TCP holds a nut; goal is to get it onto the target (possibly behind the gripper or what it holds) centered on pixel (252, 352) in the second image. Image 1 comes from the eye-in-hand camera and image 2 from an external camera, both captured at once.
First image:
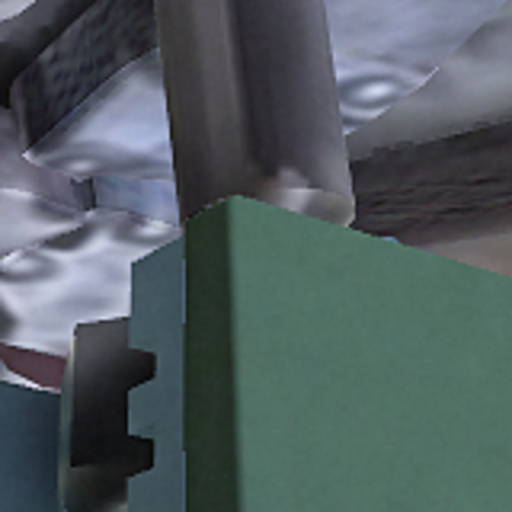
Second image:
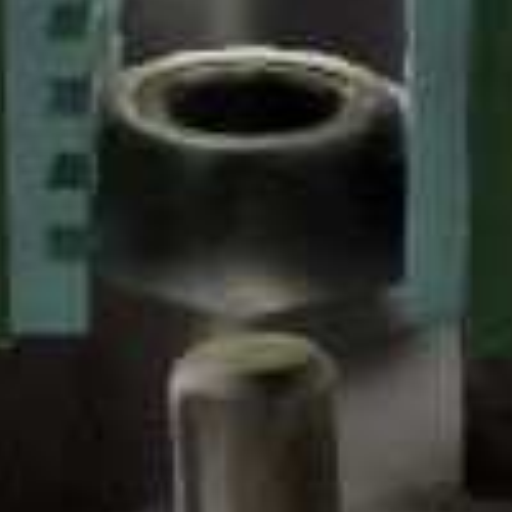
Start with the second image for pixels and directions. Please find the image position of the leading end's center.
(249, 246)
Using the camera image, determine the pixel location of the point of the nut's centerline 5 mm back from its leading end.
(249, 159)
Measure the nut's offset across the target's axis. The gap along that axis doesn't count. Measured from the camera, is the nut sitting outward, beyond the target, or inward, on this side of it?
Inward
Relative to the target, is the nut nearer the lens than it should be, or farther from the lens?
Nearer
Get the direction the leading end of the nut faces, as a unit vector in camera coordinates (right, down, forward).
[-0.04, 0.91, 0.41]
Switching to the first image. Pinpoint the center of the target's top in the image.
(269, 243)
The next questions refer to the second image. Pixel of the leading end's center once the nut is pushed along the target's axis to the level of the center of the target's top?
(256, 368)
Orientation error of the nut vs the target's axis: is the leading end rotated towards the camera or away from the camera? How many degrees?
Away, 7°
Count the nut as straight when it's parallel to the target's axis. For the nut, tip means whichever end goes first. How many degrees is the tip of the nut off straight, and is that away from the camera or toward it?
7°, away from the camera
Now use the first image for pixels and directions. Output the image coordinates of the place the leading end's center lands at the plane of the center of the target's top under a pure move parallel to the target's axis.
(220, 237)
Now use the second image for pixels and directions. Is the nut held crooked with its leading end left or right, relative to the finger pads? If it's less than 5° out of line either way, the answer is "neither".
neither
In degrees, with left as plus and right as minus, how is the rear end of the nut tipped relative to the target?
-3°
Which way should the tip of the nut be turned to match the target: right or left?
Right
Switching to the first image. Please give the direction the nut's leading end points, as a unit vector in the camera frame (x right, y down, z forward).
[0.00, -0.91, 0.42]
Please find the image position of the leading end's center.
(236, 366)
